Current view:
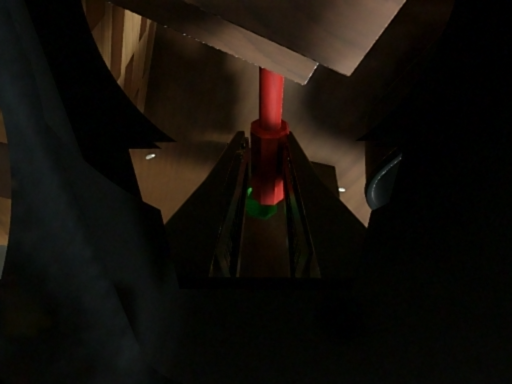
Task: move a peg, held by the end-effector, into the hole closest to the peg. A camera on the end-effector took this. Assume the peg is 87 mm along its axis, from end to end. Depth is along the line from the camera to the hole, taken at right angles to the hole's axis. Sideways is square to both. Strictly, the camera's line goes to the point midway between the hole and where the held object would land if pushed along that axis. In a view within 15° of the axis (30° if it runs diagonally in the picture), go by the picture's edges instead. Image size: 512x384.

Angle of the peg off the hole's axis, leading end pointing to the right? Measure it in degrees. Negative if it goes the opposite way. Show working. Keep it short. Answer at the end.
Leading end at [267, 194]
50 mm back along its center line: [270, 88]
If it were straight, that would be at [311, 104]
The difference has a component of 44.0 px to the left
At about 3.06 px/mm, that's 44.0 / 3.06 = 14.4 mm
Its rear end leans asin(14.4 / 50) = 17° that way, so its leading end points to the right
So: 17

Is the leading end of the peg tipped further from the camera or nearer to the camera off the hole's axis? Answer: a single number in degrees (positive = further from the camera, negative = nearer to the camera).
-2

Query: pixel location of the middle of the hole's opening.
[258, 201]

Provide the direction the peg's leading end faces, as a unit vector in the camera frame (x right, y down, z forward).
[0.00, 0.71, 0.71]

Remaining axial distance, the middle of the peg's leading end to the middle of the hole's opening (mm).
7.1 mm

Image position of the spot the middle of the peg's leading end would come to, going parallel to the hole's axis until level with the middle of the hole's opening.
[263, 203]
